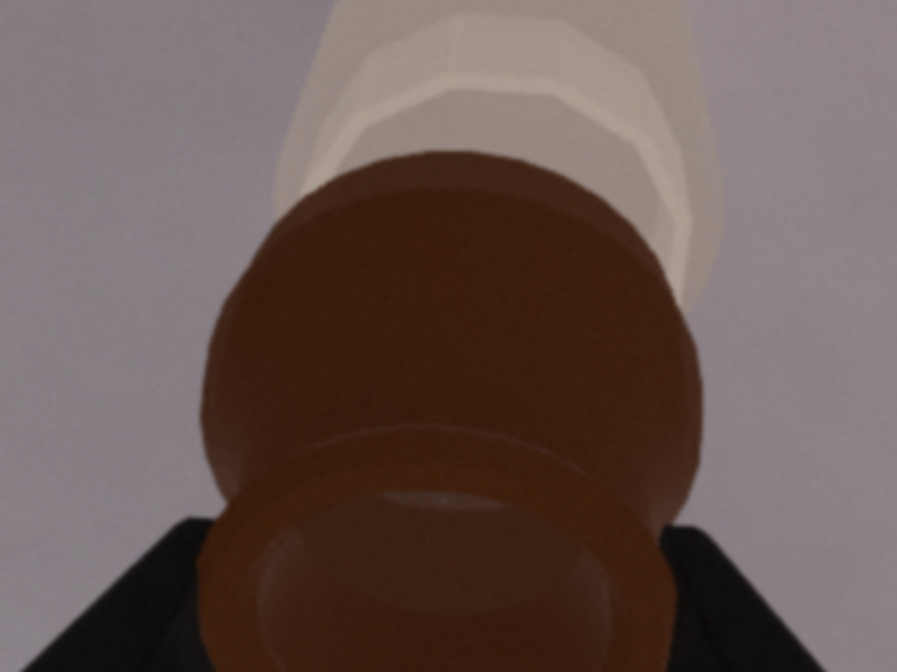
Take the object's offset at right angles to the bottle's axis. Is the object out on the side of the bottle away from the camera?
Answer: Yes

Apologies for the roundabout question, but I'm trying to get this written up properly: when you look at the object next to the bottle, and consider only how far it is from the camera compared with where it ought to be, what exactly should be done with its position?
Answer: Move it closer to the camera

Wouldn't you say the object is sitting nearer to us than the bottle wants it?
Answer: No

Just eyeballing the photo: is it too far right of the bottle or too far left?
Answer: It's too far left.

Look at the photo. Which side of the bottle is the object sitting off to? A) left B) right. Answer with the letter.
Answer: A

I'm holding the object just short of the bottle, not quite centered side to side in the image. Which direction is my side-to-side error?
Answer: Leftward.
